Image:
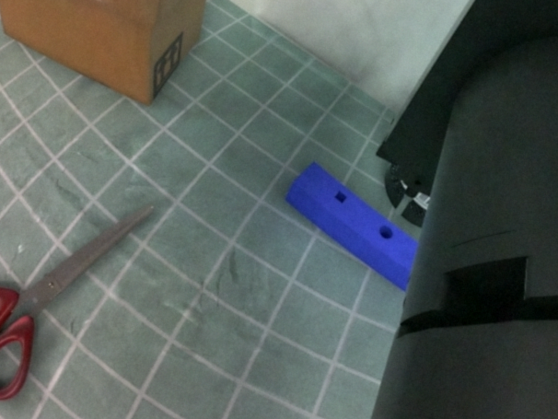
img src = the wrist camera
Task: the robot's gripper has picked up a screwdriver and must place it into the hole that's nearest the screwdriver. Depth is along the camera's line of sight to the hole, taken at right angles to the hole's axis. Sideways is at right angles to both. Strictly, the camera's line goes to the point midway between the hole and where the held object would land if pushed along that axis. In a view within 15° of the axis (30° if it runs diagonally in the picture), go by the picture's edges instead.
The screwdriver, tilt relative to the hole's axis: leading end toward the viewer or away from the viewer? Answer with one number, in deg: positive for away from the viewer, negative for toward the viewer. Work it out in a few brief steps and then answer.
Leading end at [397, 213]
10 mm back along its center line: [405, 201]
If it were straight, that would be at [405, 205]
The difference has a component of 3.3 px away from the viewer
At about 1.19 px/mm, that's 3.3 / 1.19 = 2.8 mm
Its tail end leans asin(2.8 / 10) = 16° that way, so its leading end points toward the viewer
Answer: -16

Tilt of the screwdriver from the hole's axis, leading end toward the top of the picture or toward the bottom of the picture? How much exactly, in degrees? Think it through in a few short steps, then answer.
Leading end at [397, 213]
10 mm back along its center line: [405, 201]
If it were straight, that would be at [405, 205]
The difference has a component of 3.1 px toward the top of the picture
At about 1.63 px/mm, that's 3.1 / 1.63 = 1.9 mm
Its tail end leans asin(1.9 / 10) = 11° that way, so its leading end points toward the bottom of the picture
Answer: 11° down

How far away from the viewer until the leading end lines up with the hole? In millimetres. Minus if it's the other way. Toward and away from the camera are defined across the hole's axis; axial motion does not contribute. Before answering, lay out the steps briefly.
Leading end at [397, 213], hole at [385, 232]
Gap along the axis ≈ 30.1 mm
Pushed straight in, it lands at [377, 232]
Its miss has a component of 6.6 px toward the viewer
Scale that way ≈ 1.13 px/mm
Offset = 6.6 / 1.13 = 5.8 mm
Answer: 5.8

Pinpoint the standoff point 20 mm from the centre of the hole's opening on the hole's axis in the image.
[399, 219]

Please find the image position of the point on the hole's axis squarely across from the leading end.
[406, 212]
